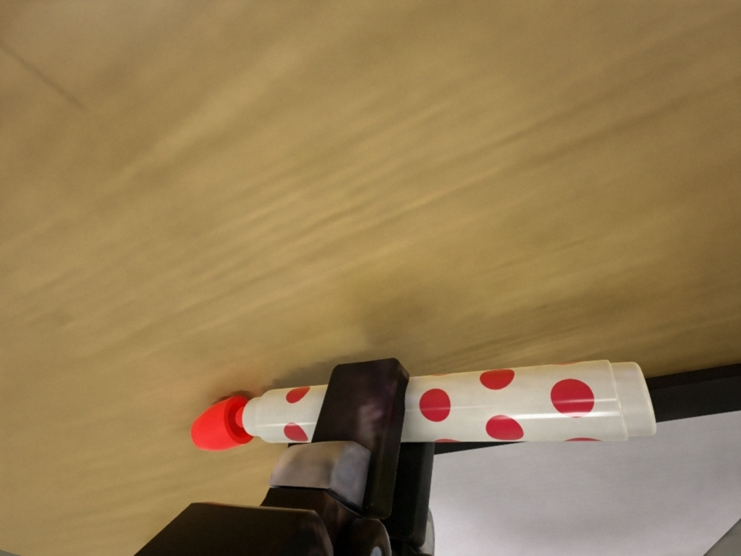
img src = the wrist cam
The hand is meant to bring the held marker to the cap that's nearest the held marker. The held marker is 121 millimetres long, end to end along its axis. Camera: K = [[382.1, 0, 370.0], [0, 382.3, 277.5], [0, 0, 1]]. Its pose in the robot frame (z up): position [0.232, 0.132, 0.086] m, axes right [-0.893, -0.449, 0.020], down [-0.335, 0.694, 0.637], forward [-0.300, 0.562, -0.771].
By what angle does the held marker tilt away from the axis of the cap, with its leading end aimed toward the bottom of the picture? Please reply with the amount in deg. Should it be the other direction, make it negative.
-11.8

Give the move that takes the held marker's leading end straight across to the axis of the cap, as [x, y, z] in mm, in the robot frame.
[-3.3, 2.3, -2.4]

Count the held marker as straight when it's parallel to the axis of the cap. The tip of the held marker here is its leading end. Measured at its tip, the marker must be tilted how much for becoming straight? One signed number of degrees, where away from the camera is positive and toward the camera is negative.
-7.8°

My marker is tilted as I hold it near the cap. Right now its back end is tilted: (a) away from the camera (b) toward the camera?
b

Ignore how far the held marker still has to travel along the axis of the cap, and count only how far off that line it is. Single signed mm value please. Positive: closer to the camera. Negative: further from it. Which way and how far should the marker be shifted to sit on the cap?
-5

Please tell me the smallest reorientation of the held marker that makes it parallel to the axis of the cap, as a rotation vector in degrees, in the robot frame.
[12, -8, 2]

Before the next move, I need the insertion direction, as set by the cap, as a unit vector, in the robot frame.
[0.56, 0.83, 0.00]
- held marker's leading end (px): (240, 417)
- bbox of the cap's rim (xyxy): [228, 401, 254, 438]
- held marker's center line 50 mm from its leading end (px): (360, 411)
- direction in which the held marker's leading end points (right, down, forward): [-0.87, 0.20, 0.46]
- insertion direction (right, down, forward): [-0.87, 0.39, 0.30]
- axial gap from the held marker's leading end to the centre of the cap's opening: 4 mm
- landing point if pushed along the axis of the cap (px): (232, 420)
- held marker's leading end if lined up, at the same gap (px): (249, 416)
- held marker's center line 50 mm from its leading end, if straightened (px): (362, 373)
